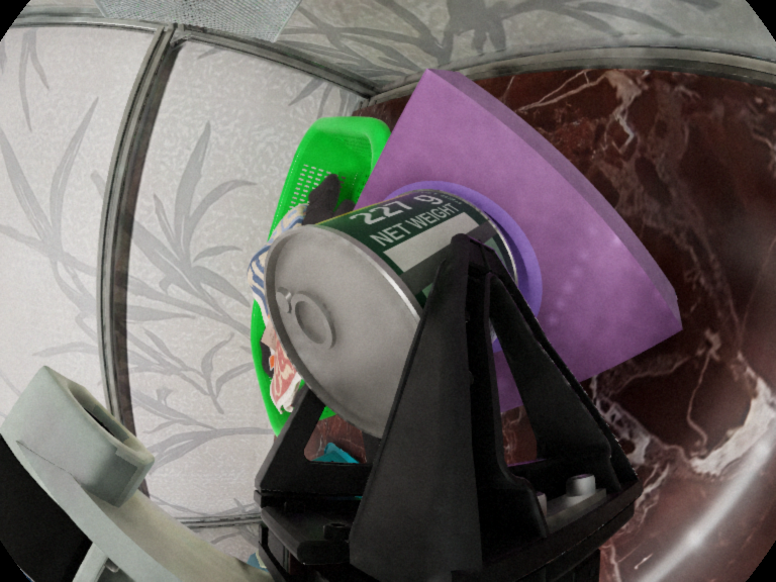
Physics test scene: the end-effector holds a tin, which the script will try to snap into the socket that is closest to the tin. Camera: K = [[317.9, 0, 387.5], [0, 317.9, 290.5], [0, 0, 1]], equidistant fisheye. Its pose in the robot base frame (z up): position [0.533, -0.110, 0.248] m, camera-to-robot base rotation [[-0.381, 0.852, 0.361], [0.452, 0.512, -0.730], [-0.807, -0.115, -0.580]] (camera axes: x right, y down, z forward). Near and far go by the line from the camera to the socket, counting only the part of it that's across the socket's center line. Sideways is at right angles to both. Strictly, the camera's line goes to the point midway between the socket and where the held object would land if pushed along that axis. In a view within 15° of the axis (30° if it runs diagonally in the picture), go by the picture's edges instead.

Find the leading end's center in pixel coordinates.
[435, 275]
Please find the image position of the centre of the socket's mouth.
[444, 278]
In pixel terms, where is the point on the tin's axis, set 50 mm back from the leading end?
[355, 332]
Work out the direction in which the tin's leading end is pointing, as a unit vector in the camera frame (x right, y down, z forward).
[0.61, -0.40, 0.68]
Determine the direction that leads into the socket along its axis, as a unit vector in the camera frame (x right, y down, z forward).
[0.58, -0.51, 0.64]
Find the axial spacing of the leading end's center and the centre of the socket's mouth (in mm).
9 mm
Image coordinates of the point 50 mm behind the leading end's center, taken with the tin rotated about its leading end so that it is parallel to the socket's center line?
[361, 348]
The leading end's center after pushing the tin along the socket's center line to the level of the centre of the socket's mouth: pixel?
[444, 266]
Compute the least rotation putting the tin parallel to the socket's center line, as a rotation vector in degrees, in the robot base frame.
[-3, 6, -2]
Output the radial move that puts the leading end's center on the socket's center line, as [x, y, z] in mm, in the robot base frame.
[5.5, 0.4, -3.2]
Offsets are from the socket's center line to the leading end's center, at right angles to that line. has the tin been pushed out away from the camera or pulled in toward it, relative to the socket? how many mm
pulled in toward the camera, 5 mm
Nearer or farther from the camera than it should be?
nearer
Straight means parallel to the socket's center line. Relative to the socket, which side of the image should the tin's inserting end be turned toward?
Left
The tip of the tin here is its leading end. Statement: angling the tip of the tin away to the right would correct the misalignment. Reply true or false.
false
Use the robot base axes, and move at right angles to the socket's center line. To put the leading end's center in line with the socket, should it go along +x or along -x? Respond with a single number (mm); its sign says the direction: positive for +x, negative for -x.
5
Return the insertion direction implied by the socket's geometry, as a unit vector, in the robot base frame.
[-0.43, -0.46, -0.78]
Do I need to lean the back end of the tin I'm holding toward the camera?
No.
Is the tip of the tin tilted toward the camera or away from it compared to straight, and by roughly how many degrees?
Away from the camera, 4.2°
